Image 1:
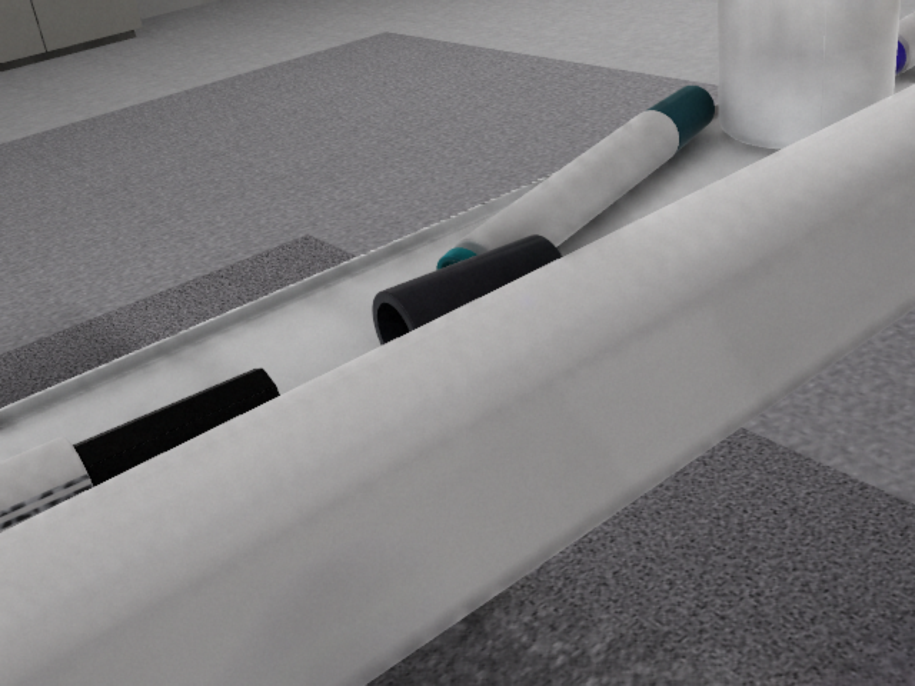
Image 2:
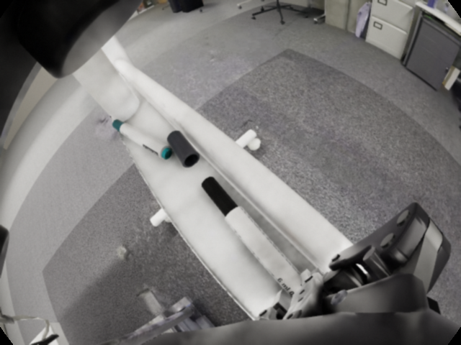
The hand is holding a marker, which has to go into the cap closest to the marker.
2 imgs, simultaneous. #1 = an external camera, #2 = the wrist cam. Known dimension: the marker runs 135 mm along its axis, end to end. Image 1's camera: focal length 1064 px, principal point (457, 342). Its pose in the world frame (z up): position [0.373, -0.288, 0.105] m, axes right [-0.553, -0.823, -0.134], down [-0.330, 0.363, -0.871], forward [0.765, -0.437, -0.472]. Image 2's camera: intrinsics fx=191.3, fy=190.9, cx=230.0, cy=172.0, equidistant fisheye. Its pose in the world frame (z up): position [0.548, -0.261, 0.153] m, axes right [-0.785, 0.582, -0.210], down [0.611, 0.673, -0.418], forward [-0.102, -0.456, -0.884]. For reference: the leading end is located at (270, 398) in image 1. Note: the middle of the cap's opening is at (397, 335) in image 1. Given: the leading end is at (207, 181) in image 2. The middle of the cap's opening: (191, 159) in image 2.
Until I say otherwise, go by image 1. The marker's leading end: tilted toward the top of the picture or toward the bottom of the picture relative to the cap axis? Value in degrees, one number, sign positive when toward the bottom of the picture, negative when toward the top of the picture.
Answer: -1
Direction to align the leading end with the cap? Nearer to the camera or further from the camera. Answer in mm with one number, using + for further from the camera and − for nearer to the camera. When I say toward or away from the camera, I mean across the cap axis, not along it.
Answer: -0.8
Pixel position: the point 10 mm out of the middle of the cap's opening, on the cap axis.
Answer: (356, 353)
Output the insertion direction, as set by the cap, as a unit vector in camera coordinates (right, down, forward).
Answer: [0.82, -0.36, 0.44]
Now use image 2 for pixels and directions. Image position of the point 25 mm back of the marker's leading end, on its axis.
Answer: (223, 201)
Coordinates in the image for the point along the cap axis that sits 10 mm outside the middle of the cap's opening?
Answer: (195, 166)
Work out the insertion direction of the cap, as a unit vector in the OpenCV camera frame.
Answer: [-0.58, -0.67, 0.46]
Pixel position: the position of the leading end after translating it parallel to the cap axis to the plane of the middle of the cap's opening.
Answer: (191, 160)
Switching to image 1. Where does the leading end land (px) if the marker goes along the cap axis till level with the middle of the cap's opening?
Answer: (399, 342)
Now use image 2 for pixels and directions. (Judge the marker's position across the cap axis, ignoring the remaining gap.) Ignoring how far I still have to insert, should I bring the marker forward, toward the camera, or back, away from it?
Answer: I should bring it forward.
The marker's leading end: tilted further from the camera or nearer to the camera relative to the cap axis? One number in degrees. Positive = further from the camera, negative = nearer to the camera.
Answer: 0
